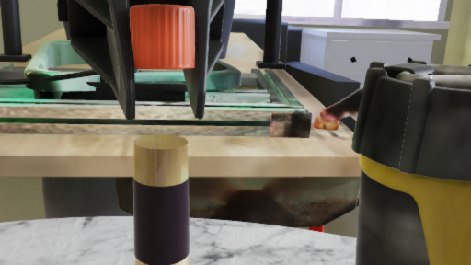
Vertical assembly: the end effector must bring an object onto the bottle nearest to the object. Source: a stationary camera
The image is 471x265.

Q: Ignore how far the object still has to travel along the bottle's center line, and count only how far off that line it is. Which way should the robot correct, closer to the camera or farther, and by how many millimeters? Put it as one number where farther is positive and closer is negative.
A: -2.2 mm
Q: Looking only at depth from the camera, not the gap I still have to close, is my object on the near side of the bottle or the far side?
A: It's on the far side.
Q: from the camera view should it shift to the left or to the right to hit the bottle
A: to the left
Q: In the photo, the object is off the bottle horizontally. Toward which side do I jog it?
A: The left side
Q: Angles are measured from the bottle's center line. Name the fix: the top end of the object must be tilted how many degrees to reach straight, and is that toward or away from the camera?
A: 5 degrees toward the camera
